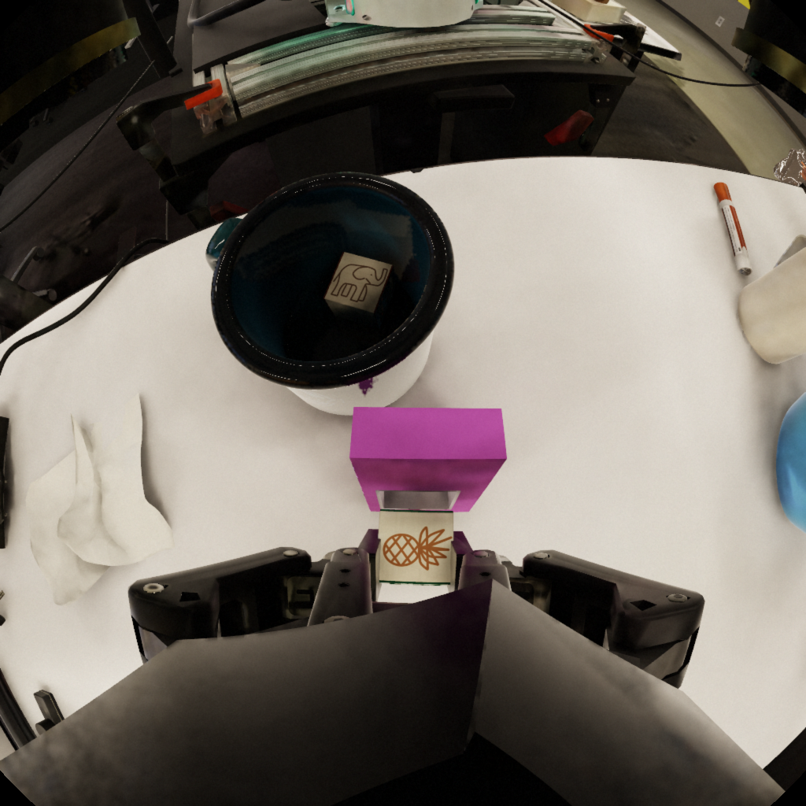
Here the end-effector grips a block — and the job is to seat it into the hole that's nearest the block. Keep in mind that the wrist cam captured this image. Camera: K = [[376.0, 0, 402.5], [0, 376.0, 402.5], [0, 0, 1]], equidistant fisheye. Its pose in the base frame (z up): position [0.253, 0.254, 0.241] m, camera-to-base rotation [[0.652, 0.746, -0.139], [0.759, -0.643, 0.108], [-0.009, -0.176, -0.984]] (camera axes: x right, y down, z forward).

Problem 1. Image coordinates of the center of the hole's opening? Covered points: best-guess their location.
(417,501)
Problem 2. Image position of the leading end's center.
(416,517)
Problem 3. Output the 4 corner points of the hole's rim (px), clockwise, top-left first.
(379,491), (457,491), (448,508), (383,508)
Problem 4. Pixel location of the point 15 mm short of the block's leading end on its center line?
(415,551)
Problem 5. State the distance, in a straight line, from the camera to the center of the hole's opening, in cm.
18.0 cm
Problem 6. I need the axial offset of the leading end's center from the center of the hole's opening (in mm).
10.4
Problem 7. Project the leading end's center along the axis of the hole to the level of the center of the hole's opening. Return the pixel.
(417,494)
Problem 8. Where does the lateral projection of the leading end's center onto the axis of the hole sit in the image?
(416,522)
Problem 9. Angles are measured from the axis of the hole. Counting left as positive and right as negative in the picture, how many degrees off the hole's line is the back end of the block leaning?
2°
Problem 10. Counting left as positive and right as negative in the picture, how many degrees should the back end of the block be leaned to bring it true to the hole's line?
-2°
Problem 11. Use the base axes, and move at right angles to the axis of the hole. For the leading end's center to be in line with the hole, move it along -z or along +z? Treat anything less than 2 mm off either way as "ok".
-z
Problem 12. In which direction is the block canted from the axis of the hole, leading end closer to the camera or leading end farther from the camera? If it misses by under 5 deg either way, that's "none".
none
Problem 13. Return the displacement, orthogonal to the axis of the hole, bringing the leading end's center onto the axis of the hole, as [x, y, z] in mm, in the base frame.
[3.2, -2.3, -11.6]
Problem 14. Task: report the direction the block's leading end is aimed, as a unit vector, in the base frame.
[-0.69, 0.65, -0.32]
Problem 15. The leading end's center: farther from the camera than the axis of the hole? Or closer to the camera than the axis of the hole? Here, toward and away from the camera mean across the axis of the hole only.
closer
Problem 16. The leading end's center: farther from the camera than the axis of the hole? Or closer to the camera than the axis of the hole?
closer
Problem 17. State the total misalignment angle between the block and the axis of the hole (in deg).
2
